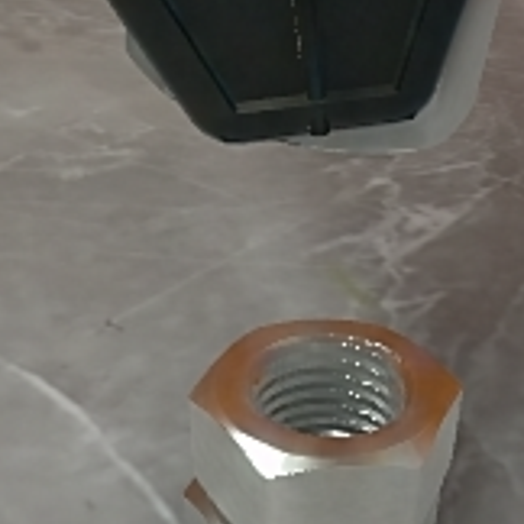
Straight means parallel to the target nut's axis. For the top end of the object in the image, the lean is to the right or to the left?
right
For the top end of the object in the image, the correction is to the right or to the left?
left
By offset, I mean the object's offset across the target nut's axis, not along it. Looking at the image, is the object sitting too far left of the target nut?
Yes
